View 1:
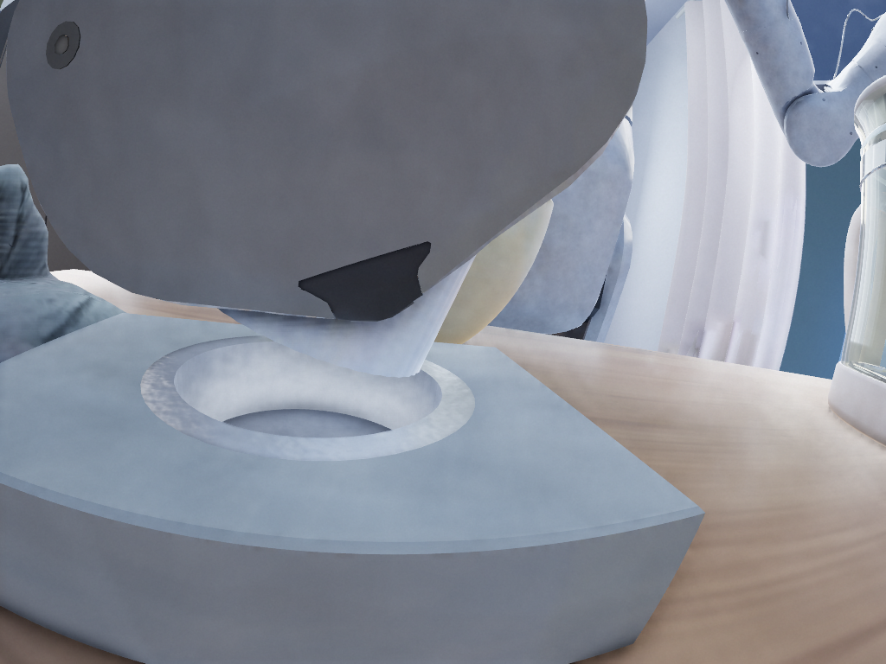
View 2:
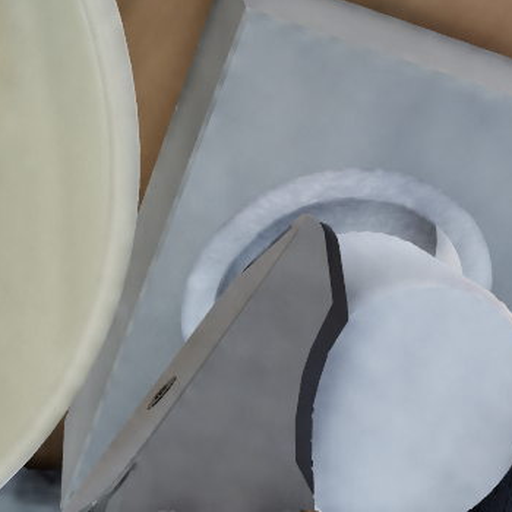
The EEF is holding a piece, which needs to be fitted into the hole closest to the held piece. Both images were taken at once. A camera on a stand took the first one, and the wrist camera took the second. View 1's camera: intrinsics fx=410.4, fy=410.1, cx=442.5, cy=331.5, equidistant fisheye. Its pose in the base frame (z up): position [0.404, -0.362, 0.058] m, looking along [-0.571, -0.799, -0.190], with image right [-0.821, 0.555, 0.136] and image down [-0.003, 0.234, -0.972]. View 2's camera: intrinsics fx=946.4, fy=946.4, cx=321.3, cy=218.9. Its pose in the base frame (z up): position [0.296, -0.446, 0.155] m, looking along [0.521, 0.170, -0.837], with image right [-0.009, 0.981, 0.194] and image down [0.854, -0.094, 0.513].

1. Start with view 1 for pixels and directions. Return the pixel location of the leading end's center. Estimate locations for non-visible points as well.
(306,314)
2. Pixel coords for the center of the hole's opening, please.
(308,375)
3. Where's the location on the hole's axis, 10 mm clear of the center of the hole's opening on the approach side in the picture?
(312,310)
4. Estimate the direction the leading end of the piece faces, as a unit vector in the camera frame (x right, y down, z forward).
[-0.44, 0.89, 0.11]
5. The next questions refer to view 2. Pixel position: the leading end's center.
(352,348)
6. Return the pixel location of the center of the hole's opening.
(340,308)
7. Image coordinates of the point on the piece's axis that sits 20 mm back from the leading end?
(403,402)
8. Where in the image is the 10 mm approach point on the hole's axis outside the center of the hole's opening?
(354,347)
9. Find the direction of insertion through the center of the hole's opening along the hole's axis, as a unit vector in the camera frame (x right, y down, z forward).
[-0.19, -0.51, 0.84]
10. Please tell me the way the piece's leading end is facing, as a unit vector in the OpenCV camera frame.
[-0.31, -0.23, 0.92]
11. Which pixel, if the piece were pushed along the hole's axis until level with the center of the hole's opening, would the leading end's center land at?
(339,312)
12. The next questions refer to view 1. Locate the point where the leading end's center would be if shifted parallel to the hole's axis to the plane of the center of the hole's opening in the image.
(303,375)
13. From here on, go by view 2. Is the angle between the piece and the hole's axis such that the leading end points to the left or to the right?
left
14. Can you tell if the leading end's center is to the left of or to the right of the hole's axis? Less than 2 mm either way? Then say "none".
none
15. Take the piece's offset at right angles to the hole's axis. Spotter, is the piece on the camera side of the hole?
No
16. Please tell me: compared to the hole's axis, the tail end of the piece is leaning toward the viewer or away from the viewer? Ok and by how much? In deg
toward, 14 degrees
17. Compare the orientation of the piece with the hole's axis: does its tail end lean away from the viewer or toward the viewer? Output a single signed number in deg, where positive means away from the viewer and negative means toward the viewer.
-14
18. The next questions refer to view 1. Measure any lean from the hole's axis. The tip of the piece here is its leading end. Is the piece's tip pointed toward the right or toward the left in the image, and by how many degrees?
Toward the left, 18°
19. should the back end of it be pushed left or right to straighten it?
left
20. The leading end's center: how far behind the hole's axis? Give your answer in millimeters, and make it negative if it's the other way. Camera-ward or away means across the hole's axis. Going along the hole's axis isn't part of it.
-0.1
